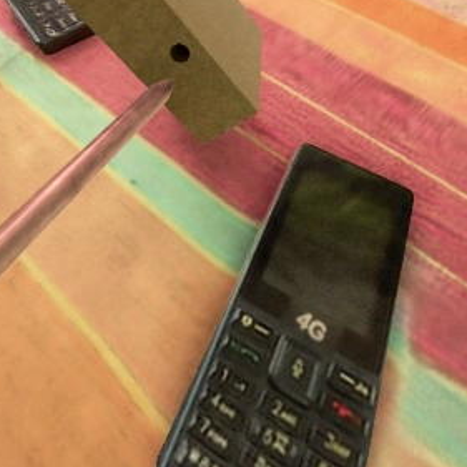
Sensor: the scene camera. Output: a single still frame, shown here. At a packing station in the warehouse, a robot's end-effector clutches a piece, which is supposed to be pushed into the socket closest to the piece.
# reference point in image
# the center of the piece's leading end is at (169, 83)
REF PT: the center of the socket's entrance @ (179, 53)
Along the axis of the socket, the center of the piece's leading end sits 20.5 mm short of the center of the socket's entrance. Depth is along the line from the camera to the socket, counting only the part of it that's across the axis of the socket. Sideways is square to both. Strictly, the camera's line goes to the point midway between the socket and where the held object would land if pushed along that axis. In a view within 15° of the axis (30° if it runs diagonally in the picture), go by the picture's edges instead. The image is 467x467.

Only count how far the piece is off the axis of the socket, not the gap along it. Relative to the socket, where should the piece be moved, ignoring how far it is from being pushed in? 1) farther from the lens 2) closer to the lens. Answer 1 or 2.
1

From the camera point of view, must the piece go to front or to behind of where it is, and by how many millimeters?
To behind, 3.4 mm

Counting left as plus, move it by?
1.0 mm

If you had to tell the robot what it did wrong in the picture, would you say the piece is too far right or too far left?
I'd say it's too far right.

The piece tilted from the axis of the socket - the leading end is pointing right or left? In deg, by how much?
Right, 12°

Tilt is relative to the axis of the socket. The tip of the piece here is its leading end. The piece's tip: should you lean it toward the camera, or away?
away
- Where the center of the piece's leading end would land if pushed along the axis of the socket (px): (189, 43)
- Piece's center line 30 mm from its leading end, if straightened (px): (108, 201)
